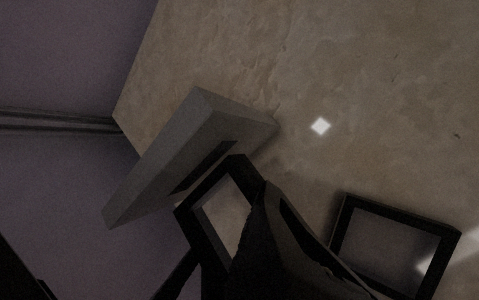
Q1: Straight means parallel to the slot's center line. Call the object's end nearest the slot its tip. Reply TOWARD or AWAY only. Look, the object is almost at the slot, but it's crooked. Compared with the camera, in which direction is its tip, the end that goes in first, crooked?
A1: AWAY
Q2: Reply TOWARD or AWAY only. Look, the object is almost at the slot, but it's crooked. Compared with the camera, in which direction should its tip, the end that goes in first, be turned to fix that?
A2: TOWARD
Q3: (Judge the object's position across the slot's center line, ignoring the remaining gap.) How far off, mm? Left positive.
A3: 2 mm
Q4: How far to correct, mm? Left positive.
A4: -2 mm
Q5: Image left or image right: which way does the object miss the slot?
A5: Image left
